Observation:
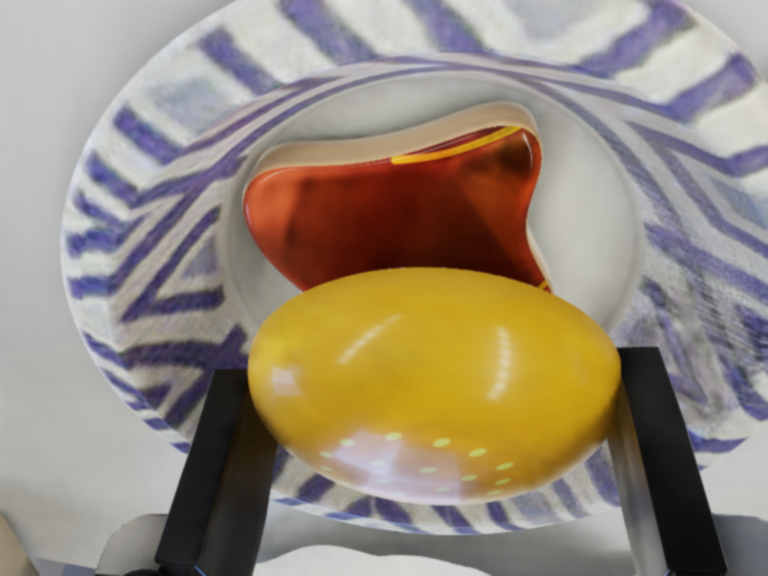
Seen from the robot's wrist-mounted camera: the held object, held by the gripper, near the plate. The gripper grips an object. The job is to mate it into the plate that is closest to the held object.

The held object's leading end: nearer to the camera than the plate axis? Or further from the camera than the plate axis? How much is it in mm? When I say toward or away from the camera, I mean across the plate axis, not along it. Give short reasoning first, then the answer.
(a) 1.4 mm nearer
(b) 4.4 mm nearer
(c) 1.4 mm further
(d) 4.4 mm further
Leading end at (429, 387), plate at (427, 369)
Gap along the axis ≈ 6.0 mm
Pushed straight in, it lands at (429, 364)
Its miss has a component of 4.4 px nearer to the camera
Scale that way ≈ 3.12 px/mm
Offset = 4.4 / 3.12 = 1.4 mm
Final answer: a

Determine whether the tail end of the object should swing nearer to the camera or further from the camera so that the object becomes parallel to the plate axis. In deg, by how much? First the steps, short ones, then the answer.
If it were straight, the object would be seen about 52° from end-on
It's seen about 59° from end-on
Its tail end leans 59 - 52 = 7° further from the camera, so its leading end points nearer to the camera
Final answer: nearer, 7°
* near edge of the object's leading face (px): (431, 262)
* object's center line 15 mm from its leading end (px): (427, 458)
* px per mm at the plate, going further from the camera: 3.1
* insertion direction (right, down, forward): [0.07, -0.66, 0.75]
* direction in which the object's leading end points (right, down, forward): [0.09, -0.75, 0.66]
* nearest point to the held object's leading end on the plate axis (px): (426, 391)
